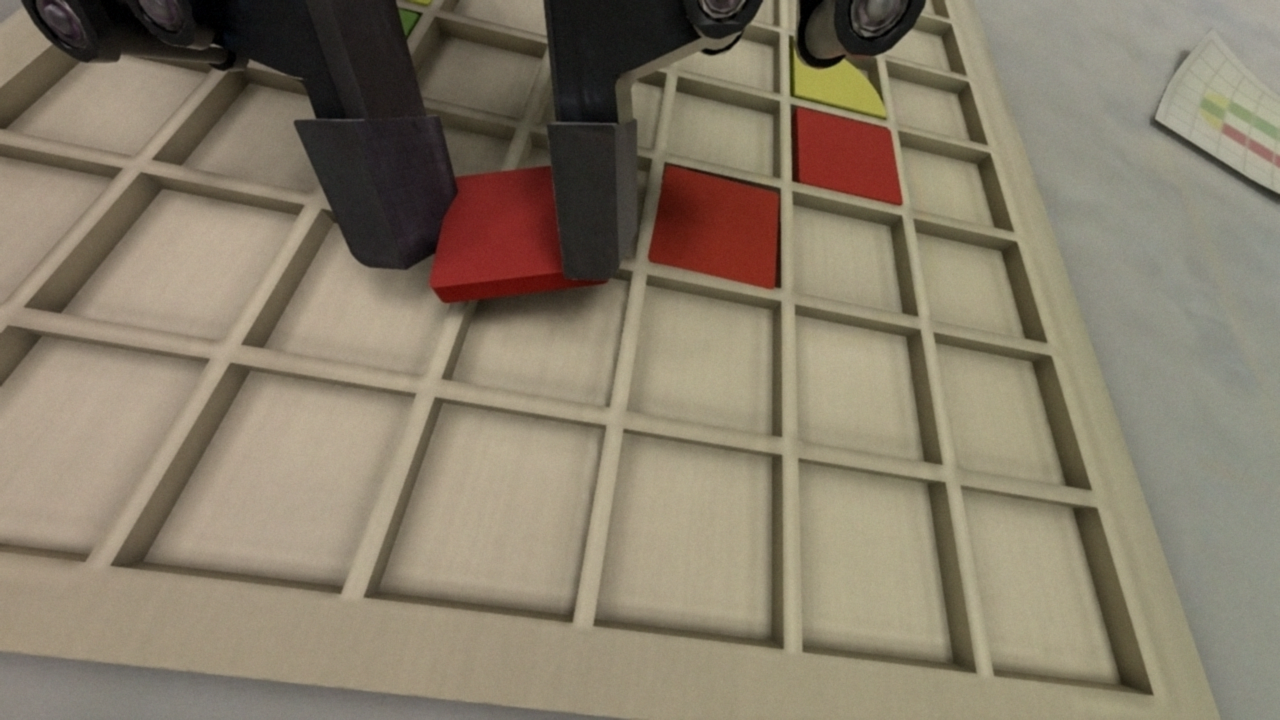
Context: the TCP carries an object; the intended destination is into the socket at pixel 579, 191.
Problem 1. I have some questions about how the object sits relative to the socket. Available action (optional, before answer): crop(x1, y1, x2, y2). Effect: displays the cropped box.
crop(240, 0, 780, 540)
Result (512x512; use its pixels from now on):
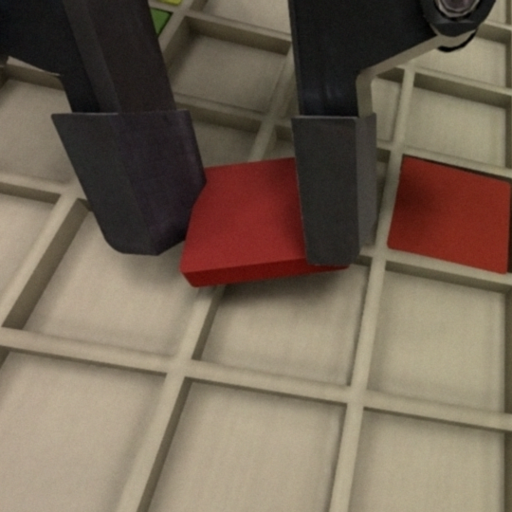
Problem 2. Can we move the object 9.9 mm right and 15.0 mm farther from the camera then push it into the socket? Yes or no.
No. Tilt the object's tail end 9.5 deg right and 10.8 deg closer to the camera, pivoting on its lower end. Twist it 13.9 deg clockwise, as seen from its tail end. Then make that move, and guide it straight in.
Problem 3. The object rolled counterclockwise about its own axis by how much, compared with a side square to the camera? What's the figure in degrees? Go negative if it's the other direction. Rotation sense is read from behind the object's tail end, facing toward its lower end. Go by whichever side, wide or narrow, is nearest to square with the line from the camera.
-16.4
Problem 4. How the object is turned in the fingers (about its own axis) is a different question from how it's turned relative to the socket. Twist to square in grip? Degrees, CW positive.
+13.1°
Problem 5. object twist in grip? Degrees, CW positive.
-13.1°
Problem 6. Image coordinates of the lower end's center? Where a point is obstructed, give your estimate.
[273, 222]
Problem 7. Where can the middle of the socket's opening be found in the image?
[322, 181]
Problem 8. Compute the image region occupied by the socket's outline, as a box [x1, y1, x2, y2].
[240, 123, 391, 245]
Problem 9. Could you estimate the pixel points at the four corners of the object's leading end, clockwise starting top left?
[210, 185], [341, 169], [350, 268], [189, 288]
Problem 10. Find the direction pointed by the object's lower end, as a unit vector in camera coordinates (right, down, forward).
[0.05, 0.50, 0.86]
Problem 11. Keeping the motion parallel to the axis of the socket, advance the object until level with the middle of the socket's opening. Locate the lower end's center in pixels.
[277, 242]
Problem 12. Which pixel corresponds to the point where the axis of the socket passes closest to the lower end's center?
[321, 159]
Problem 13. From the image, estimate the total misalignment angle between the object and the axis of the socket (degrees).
14.4
